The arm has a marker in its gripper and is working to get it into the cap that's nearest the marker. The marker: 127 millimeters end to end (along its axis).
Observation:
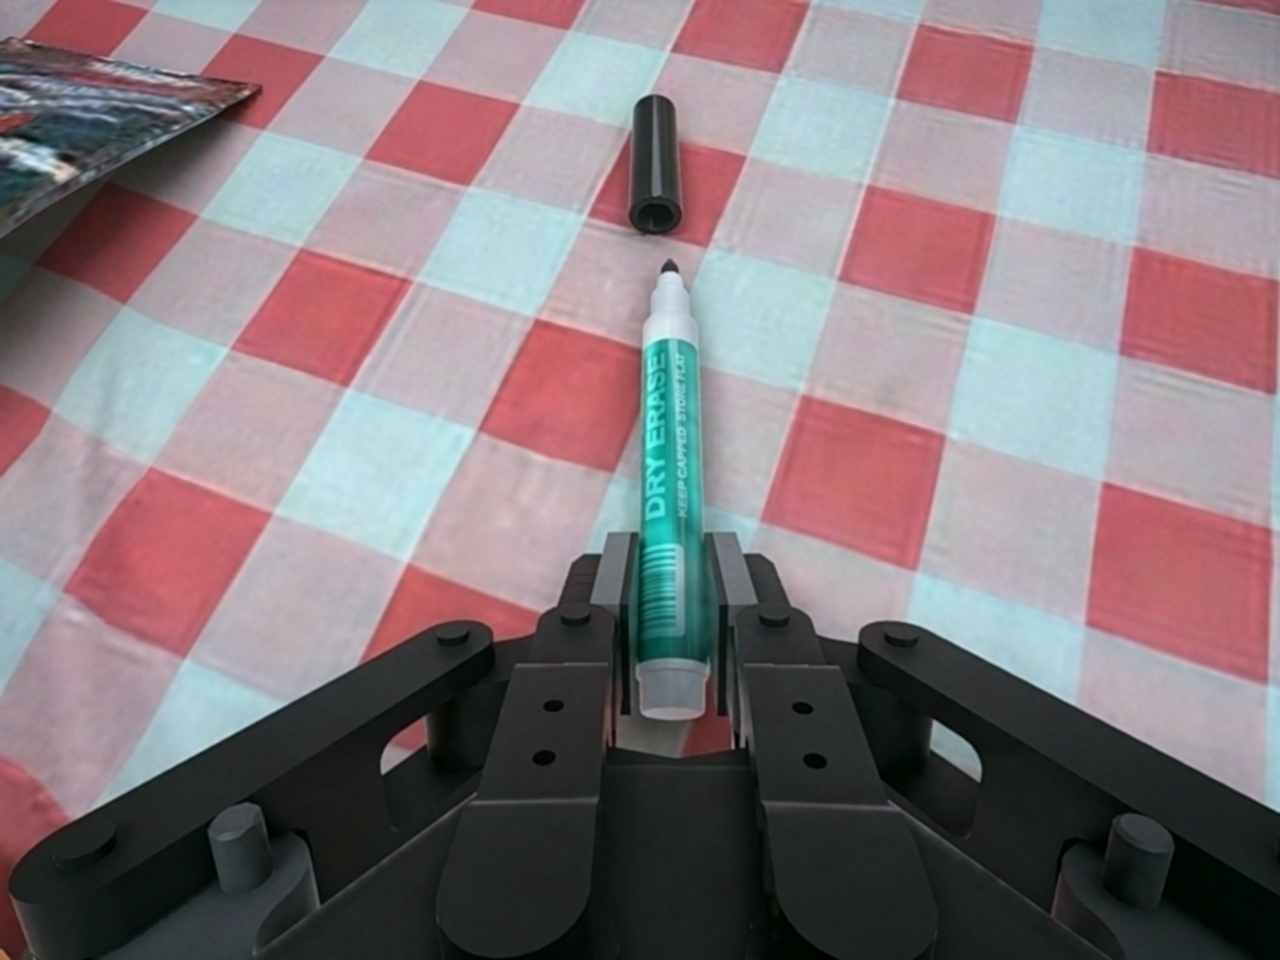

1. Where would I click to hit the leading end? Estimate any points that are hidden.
[669, 259]

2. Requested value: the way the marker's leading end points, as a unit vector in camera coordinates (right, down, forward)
[0.02, -0.86, 0.50]

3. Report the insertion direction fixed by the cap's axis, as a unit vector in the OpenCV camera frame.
[0.00, -0.92, 0.39]

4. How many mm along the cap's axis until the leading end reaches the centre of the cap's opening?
18.4 mm

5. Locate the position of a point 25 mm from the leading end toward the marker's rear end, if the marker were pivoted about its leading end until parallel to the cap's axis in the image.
[671, 332]

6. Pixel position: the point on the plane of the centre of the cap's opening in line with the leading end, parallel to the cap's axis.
[668, 210]

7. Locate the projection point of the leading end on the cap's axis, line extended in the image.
[655, 265]

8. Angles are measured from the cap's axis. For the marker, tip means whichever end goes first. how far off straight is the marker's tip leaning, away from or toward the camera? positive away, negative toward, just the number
+7.3°

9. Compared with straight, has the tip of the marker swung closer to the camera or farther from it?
farther

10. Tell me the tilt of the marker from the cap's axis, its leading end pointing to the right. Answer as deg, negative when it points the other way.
0.5

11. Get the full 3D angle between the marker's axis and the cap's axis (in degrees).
7.3
